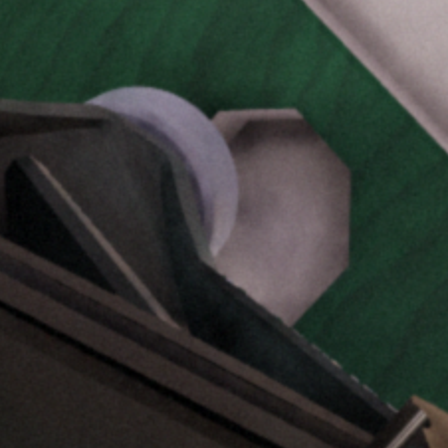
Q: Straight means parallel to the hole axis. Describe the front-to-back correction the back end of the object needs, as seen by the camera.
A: Leaning away from the camera
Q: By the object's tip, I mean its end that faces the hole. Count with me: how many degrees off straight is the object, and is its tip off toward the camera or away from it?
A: 18 degrees, away from the camera.
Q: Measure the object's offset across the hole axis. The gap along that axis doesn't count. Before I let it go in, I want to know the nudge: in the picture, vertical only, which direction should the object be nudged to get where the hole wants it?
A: Down
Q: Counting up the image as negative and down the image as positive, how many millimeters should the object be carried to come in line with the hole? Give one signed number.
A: +1.4 mm
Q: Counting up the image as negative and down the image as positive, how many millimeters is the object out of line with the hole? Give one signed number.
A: -1.4 mm
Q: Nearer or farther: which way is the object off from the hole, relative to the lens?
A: Farther
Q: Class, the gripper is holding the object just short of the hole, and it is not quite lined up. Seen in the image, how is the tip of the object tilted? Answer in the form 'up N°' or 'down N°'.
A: up 18°
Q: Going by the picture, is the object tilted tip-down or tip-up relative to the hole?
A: tip-up
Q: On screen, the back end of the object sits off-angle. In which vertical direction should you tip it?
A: Up
